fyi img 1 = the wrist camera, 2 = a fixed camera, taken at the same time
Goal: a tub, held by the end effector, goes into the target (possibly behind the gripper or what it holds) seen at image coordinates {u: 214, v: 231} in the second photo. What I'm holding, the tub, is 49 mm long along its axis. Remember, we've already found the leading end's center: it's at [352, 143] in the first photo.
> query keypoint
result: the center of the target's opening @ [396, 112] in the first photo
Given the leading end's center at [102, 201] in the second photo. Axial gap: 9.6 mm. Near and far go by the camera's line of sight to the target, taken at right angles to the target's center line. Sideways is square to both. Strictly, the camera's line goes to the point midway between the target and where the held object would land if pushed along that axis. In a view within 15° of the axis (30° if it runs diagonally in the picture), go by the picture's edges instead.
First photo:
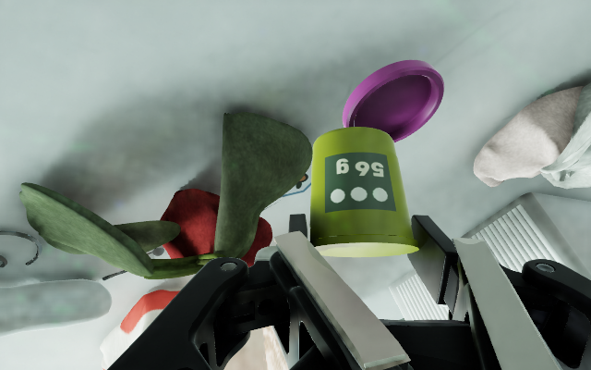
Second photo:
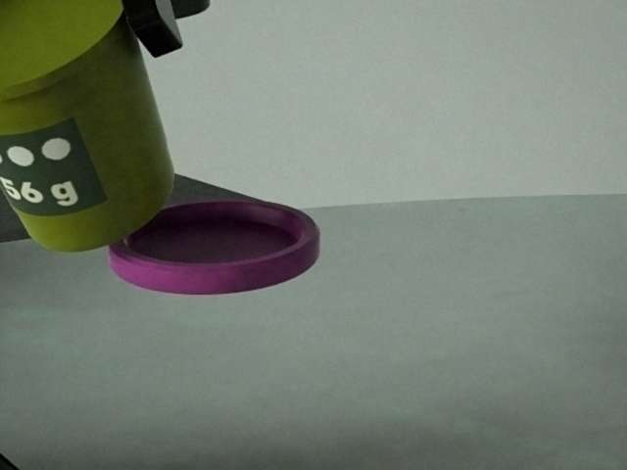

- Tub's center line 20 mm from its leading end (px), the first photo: [354, 185]
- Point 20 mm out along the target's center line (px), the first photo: [415, 142]
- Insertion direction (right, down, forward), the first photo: [-0.28, -0.79, 0.55]
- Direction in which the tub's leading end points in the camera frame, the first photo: [0.01, -0.95, 0.30]
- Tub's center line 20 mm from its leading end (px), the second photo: [69, 134]
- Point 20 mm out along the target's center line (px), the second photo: [210, 150]
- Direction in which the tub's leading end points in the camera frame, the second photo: [0.30, 0.75, 0.59]
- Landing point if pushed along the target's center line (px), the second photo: [104, 240]
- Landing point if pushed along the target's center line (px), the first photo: [345, 129]
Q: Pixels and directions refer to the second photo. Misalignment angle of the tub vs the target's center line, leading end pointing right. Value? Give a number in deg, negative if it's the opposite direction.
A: 18
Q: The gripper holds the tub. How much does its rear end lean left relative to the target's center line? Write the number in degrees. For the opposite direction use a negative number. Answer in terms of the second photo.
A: 18
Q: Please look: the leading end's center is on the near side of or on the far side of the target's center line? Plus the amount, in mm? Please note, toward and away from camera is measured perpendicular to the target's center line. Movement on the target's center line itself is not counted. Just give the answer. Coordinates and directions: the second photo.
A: Near side, 1.8 mm
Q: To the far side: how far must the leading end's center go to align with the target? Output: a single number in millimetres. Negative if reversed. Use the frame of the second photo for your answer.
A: 1.8
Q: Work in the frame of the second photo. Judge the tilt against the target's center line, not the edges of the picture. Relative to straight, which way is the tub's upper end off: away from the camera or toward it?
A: Its upper end is off toward the camera.
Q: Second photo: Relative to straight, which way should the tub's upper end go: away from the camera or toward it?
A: Its upper end should go away from the camera.
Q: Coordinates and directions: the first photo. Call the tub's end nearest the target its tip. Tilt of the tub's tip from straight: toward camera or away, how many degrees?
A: Toward, 8°
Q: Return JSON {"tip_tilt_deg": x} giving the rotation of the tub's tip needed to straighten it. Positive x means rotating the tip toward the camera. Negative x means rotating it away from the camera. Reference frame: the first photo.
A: {"tip_tilt_deg": -8}
